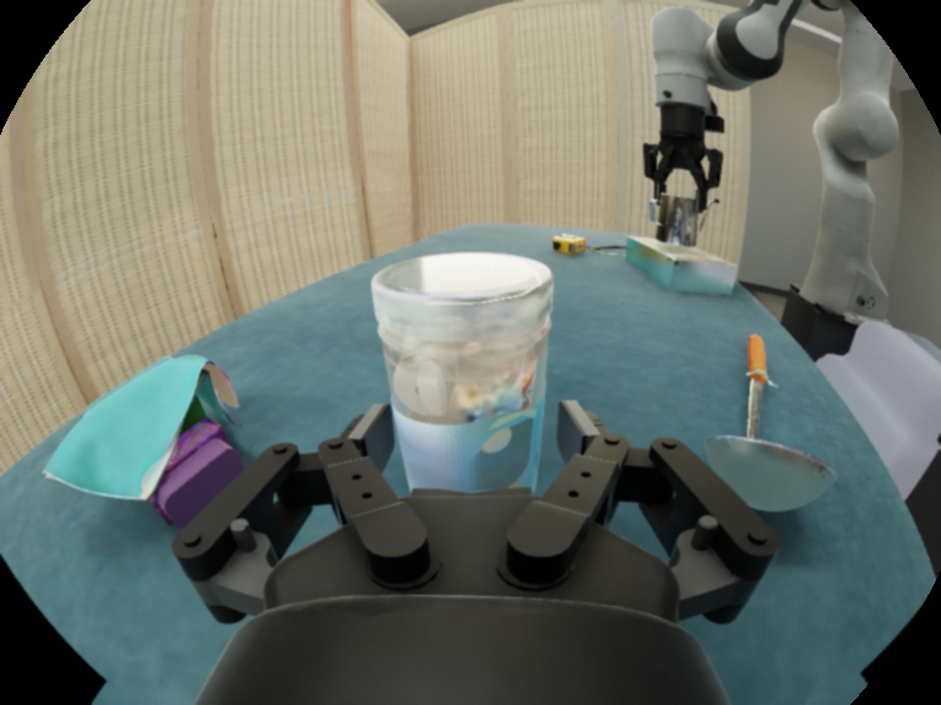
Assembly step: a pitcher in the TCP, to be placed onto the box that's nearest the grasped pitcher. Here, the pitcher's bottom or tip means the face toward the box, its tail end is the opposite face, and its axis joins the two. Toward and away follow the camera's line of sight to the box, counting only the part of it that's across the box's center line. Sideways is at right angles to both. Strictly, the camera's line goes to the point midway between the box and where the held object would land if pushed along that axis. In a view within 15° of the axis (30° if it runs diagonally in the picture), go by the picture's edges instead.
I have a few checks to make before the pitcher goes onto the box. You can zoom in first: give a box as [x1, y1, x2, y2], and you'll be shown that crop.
[570, 120, 800, 350]
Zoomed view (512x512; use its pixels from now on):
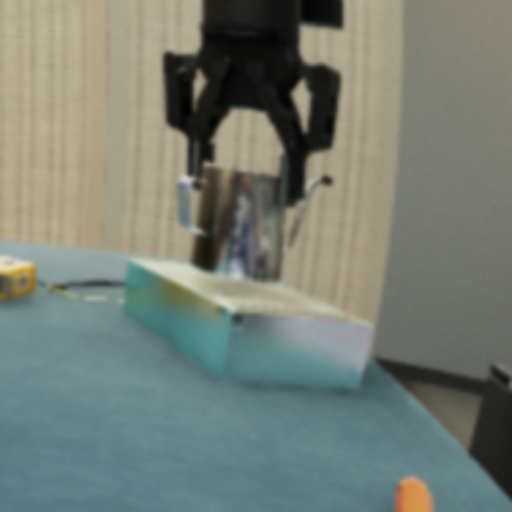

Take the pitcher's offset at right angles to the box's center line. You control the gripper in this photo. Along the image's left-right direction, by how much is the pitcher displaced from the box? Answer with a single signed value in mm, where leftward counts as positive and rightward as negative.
+6.3 mm

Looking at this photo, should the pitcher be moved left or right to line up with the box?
It should be moved right.

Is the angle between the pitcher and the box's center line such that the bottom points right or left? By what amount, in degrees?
Left, 1°

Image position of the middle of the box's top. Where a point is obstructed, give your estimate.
(242, 286)

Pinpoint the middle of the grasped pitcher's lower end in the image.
(235, 273)

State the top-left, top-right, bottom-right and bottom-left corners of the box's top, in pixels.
(127, 258), (248, 269), (374, 325), (233, 311)

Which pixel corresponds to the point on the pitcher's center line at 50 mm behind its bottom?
(242, 207)

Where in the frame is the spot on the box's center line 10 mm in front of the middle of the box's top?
(243, 274)

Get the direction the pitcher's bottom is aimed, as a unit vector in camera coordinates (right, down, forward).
[0.03, 0.88, 0.47]

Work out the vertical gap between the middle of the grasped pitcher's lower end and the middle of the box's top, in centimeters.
0.99 cm

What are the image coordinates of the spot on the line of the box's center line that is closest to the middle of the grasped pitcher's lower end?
(243, 274)

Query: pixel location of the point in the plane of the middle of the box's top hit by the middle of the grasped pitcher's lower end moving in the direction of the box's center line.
(233, 285)
